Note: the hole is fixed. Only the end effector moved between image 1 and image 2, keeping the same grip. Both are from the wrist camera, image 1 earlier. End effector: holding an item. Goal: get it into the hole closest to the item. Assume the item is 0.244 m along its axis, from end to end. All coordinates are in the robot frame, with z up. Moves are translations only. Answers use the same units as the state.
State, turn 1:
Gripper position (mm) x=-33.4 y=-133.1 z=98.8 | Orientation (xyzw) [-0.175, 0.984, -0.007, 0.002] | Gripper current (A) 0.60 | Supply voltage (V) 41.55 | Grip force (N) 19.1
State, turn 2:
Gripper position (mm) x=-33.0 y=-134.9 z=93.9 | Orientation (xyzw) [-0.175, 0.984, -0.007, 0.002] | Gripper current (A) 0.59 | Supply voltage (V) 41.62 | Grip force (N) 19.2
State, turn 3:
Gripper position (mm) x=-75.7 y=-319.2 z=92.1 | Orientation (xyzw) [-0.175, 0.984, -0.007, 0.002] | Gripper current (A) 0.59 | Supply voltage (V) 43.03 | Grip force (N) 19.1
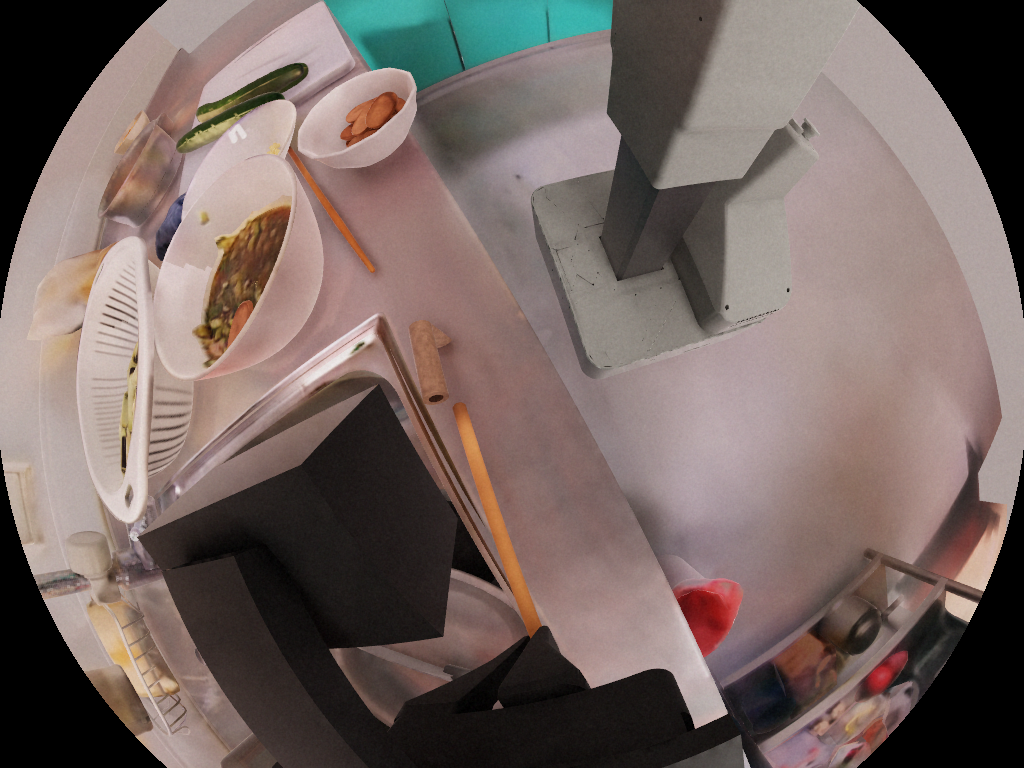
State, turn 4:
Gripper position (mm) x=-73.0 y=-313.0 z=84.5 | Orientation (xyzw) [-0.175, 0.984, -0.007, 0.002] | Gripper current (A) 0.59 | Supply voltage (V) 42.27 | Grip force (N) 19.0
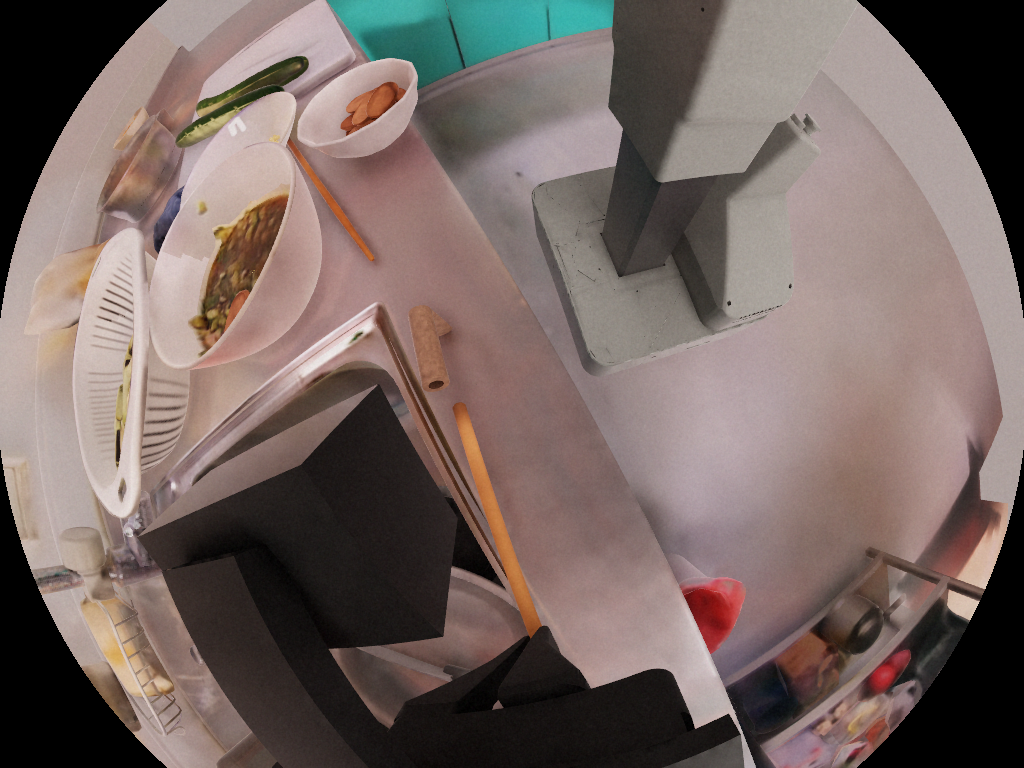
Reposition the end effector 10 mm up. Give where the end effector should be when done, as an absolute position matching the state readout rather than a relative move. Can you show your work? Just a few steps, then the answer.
Now at x=-73.0 y=-313.0 z=84.5
Move by x=0.0 y=0.0 z=10.0
x: -73.0 + 0.0 = -73.0
y: -313.0 + 0.0 = -313.0
z: 84.5 + 10.0 = 94.5
So: x=-73.0 y=-313.0 z=94.5
